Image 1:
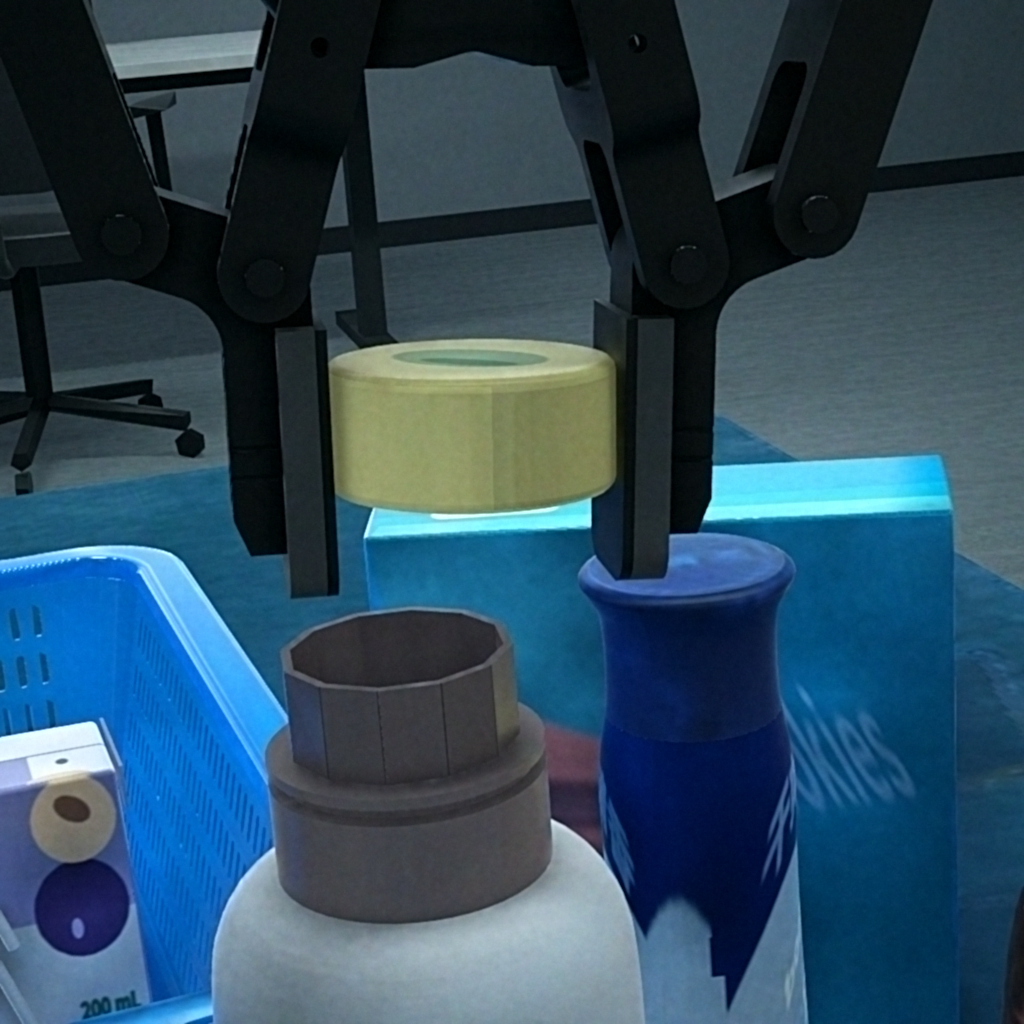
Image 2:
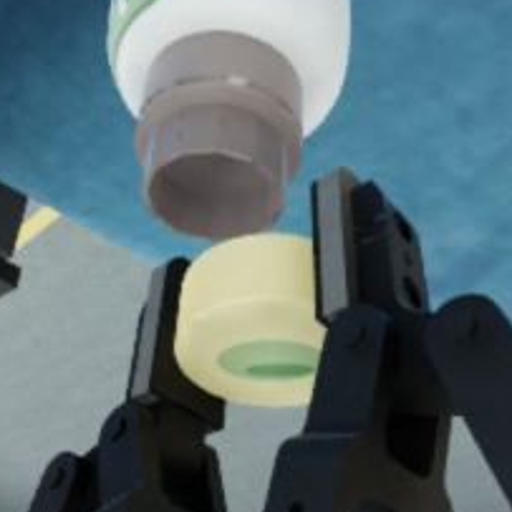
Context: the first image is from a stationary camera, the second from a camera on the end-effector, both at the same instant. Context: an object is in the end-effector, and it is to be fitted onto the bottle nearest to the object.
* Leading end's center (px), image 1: [472, 485]
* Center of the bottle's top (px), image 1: [395, 646]
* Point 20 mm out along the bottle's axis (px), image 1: [383, 516]
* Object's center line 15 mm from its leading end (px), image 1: [470, 379]
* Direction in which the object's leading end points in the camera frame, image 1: [0.02, 0.98, 0.22]
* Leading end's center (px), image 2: [273, 292]
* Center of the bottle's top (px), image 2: [213, 199]
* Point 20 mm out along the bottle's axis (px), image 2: [206, 268]
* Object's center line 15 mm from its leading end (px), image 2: [272, 349]
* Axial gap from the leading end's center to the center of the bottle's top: 26 mm
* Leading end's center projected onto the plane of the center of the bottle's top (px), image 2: [277, 201]
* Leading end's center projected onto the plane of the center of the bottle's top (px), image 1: [485, 658]
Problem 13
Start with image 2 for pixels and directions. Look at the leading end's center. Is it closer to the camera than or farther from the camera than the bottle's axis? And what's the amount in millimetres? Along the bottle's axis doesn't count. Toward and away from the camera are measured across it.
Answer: Closer, 1 mm
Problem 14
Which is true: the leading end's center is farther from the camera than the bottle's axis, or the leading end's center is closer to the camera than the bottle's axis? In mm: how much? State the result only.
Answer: Closer, 1 mm
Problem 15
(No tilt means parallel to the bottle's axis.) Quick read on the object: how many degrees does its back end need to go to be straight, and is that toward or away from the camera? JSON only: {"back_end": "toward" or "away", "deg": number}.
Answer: {"back_end": "away", "deg": 5}
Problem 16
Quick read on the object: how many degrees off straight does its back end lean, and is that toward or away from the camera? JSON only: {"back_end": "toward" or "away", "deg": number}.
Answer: {"back_end": "toward", "deg": 5}
